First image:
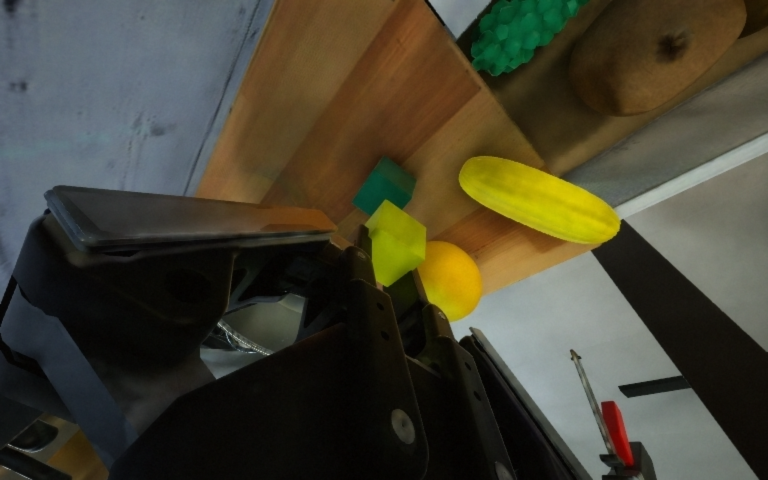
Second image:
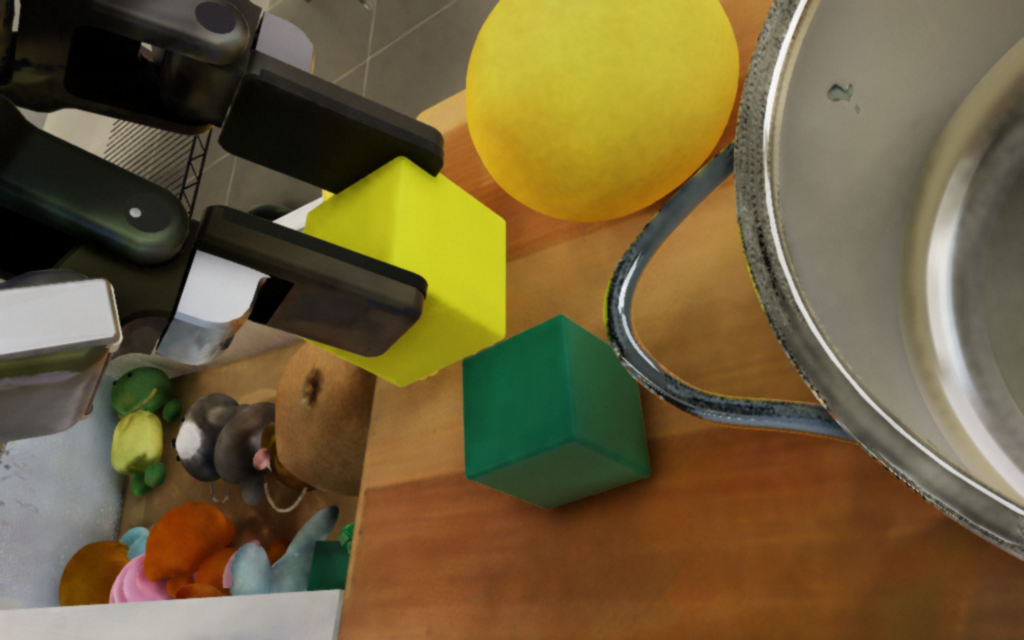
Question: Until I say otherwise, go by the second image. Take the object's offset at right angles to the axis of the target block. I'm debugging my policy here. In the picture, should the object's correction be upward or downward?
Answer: Downward

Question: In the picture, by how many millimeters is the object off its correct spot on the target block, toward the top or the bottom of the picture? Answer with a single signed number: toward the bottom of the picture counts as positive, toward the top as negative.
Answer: -11 mm

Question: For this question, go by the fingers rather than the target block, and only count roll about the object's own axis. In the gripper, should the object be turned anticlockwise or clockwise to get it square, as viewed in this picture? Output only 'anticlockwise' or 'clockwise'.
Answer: clockwise

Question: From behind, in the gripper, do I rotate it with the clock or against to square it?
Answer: with

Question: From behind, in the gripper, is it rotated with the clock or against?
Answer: against

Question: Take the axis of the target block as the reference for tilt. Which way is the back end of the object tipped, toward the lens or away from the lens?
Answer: Away from the lens

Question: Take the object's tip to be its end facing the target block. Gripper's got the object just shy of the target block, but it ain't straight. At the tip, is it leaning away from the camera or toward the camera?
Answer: Toward

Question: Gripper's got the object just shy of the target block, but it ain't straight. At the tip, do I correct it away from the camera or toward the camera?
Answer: Away

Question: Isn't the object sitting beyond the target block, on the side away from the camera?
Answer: Yes
